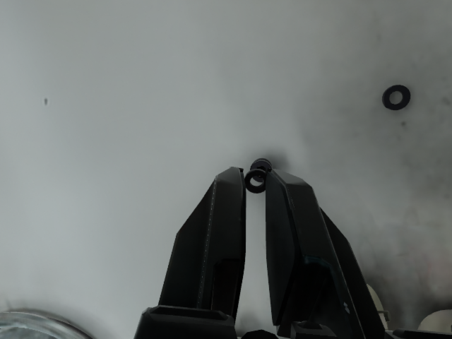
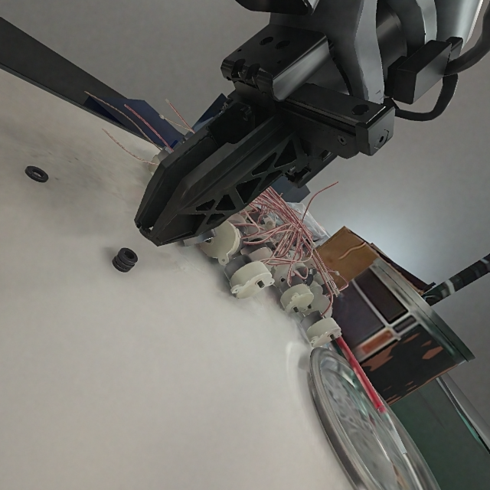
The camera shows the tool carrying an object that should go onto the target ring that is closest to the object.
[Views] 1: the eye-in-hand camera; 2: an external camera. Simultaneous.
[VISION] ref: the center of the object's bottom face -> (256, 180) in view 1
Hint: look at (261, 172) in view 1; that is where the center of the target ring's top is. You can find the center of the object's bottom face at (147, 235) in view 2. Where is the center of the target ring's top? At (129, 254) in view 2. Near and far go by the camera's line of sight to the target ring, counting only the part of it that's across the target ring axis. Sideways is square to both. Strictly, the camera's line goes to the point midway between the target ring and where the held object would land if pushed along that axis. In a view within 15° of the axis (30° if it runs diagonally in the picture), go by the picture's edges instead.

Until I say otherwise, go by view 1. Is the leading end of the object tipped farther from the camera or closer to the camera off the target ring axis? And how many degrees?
3° closer
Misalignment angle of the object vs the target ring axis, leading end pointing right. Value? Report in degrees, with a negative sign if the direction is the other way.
-12
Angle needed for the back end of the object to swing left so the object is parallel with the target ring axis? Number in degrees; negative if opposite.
+12
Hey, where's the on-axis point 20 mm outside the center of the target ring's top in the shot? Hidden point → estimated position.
(255, 185)
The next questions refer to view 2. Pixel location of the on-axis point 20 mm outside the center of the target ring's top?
(155, 226)
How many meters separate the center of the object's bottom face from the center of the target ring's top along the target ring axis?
0.0140 m
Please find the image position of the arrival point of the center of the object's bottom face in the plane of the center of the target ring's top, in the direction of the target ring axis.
(129, 255)
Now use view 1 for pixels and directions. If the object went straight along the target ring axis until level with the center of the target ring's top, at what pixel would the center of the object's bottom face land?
(260, 171)
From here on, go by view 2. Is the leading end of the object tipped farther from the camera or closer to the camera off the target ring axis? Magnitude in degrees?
12° closer
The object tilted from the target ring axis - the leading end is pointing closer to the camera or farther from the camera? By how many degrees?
12° closer
